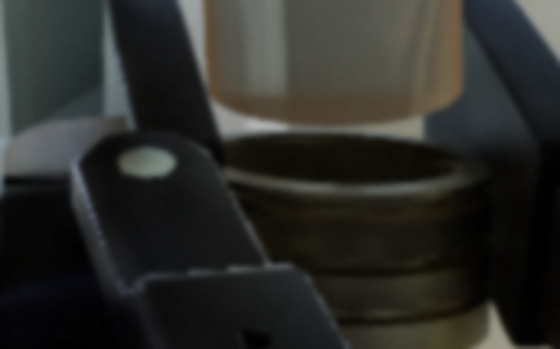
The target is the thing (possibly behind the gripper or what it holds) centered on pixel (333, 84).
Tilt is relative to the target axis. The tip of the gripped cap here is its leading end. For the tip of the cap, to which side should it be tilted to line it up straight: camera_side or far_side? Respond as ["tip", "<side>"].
["tip", "camera_side"]

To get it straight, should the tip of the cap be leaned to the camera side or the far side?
Lean it 9° to the camera side.

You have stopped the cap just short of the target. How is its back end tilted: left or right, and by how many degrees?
Left, 3°
